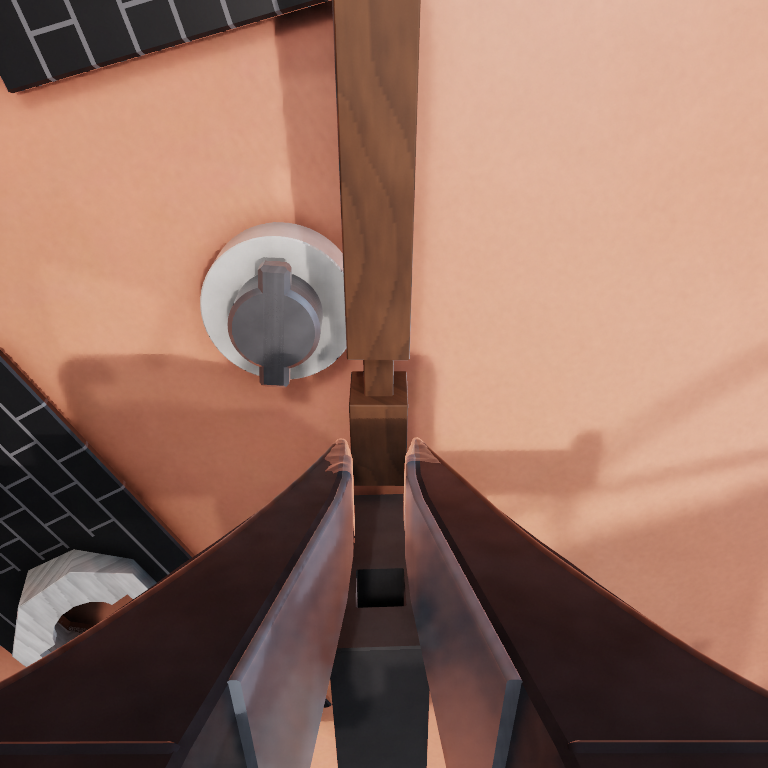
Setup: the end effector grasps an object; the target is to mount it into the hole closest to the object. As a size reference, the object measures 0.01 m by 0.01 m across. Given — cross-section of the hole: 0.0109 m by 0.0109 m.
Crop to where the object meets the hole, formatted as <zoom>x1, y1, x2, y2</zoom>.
<zoom>160, 260, 600, 700</zoom>
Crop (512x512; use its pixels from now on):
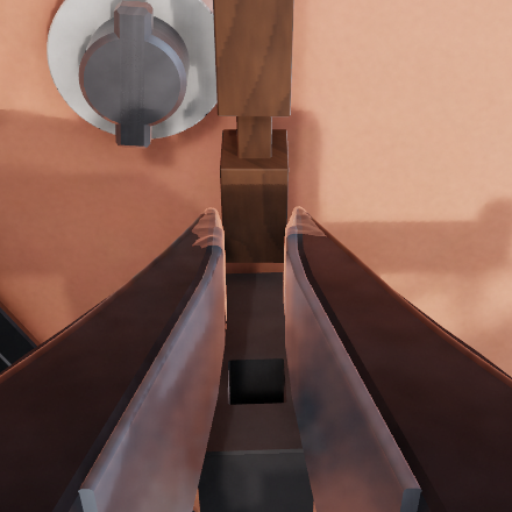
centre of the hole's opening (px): (256, 380)
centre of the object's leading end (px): (255, 241)
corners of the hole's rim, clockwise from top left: (228, 360), (283, 358), (287, 402), (227, 404)
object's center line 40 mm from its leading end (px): (253, 26)
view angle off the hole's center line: 42°
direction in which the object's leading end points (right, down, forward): [0.00, 0.79, 0.61]
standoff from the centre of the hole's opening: 34.3 mm
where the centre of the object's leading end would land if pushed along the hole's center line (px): (258, 387)
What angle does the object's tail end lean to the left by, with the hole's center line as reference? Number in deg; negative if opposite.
-1
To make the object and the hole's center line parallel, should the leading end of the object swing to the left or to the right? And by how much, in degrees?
right, 1°
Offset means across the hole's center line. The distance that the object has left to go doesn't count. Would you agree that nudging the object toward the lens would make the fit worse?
Yes
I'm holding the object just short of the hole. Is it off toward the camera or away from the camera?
It's off toward the camera.
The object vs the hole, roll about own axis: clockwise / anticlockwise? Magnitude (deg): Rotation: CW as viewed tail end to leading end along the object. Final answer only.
clockwise, 2°
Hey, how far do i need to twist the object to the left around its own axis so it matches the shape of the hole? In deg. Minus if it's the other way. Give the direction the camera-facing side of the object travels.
-2
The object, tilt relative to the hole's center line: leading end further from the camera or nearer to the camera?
further
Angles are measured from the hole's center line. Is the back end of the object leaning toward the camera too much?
Yes
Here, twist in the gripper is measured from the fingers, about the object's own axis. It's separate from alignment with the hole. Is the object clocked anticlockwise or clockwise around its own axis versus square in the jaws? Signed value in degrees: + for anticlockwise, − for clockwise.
0
